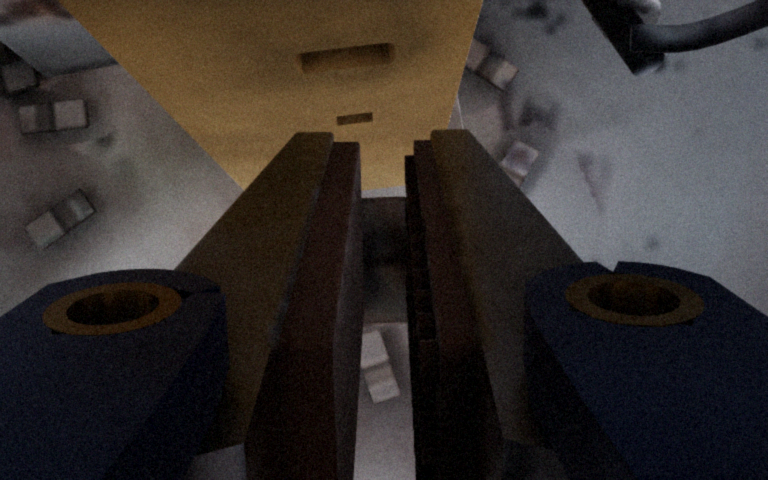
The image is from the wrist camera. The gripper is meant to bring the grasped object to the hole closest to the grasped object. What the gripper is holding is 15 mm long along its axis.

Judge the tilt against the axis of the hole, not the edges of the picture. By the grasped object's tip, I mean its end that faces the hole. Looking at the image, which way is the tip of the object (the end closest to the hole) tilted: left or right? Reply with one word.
right

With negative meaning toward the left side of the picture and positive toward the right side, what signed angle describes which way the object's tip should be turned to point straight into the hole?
-4.8°

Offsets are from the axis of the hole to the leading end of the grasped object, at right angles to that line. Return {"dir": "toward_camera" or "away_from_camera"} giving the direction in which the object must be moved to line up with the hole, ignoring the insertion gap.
{"dir": "toward_camera"}

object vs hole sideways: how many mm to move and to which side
2.3 mm, left
